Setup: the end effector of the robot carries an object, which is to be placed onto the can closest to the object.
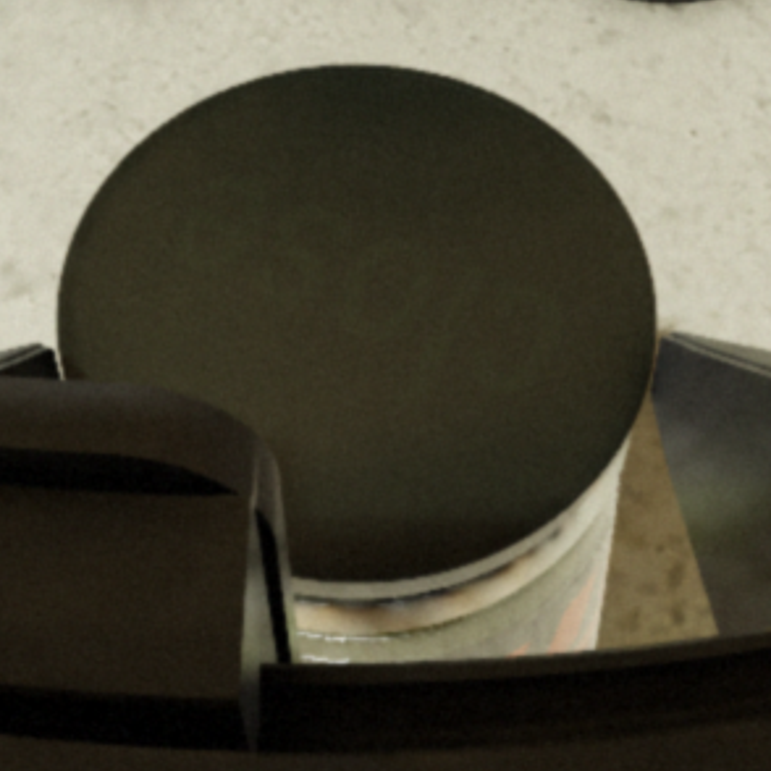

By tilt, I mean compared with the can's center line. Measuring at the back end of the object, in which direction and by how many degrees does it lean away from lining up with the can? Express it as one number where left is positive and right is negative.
-4°
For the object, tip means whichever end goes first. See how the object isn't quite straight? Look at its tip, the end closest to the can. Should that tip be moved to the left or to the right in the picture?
Right
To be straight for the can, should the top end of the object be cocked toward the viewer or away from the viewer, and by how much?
Away from the viewer, 8°
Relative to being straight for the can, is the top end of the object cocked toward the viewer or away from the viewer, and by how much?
Toward the viewer, 8°
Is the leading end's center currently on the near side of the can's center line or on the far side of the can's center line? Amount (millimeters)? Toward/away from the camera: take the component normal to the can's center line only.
1.5 mm to the far side
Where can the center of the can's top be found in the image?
[360, 365]
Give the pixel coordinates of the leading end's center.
[356, 323]
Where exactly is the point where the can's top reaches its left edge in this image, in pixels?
[92, 398]
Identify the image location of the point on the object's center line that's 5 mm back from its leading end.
[356, 307]
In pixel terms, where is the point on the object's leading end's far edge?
[321, 97]
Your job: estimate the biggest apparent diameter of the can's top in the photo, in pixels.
541
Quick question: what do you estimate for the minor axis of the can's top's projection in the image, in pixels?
437
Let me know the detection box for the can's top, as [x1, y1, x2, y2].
[92, 168, 629, 607]
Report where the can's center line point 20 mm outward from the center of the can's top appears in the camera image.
[345, 282]
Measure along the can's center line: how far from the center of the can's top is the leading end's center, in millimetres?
8.1 mm
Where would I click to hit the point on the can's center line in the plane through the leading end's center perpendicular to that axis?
[354, 333]
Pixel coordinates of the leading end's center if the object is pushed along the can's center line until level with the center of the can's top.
[362, 355]
